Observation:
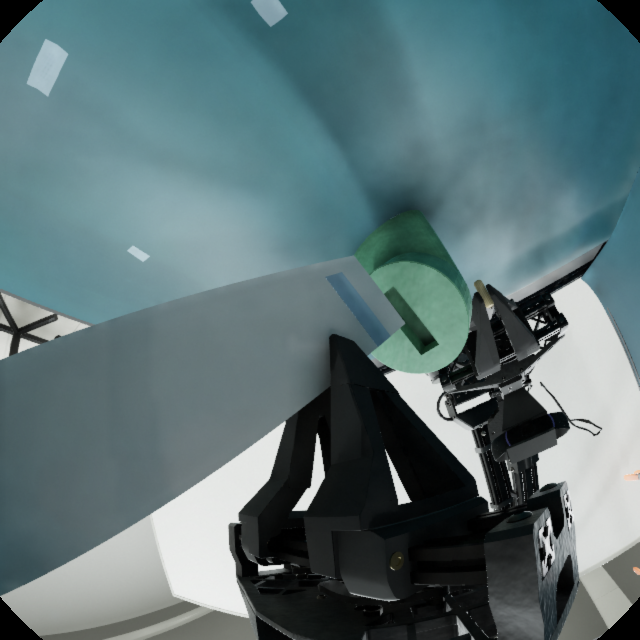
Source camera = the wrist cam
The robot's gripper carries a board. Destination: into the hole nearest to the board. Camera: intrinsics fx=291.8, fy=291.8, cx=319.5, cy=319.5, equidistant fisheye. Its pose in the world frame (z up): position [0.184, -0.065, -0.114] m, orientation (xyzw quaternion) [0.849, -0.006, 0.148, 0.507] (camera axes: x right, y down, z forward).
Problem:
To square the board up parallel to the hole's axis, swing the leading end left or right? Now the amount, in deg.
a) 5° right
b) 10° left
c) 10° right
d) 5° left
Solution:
d

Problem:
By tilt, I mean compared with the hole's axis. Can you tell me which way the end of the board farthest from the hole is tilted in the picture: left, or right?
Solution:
Left

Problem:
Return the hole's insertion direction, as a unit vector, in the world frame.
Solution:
[0.74, -0.40, -0.54]

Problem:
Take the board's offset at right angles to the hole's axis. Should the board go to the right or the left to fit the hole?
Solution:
It should go to the right.

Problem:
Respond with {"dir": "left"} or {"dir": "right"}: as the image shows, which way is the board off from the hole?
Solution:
{"dir": "left"}

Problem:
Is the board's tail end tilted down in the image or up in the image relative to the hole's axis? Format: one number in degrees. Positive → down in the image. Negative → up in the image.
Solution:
-5

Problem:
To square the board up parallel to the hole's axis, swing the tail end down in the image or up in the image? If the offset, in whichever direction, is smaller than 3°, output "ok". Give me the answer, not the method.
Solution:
down

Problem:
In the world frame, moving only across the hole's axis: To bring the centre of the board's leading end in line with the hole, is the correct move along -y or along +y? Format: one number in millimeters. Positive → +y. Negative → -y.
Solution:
-14.6

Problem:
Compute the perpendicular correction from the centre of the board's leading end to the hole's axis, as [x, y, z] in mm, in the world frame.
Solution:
[12.3, -14.6, 28.0]

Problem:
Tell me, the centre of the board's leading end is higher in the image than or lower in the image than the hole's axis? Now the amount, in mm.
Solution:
27.5 mm higher

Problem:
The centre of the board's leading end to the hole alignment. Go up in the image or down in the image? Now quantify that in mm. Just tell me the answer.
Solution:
27.5 mm down

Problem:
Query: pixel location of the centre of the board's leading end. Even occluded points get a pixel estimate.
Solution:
x=371, y=295

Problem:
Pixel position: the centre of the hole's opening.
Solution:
x=408, y=321

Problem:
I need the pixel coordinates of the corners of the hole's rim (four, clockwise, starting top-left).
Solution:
x=376, y=299, x=393, y=286, x=439, y=344, x=421, y=355

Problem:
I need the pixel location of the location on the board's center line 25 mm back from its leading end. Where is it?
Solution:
x=351, y=305

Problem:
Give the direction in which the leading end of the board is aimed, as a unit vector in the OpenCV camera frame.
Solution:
[0.59, -0.28, 0.76]

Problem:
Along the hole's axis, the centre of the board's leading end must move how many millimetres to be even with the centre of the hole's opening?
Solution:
32.2 mm

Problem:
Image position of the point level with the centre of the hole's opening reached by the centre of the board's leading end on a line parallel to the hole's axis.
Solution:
x=387, y=282

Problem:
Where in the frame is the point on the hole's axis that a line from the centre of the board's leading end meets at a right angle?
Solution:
x=395, y=340

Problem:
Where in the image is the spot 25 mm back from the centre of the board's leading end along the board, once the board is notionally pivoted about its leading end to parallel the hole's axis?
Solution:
x=354, y=309

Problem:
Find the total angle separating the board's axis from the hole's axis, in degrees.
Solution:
7
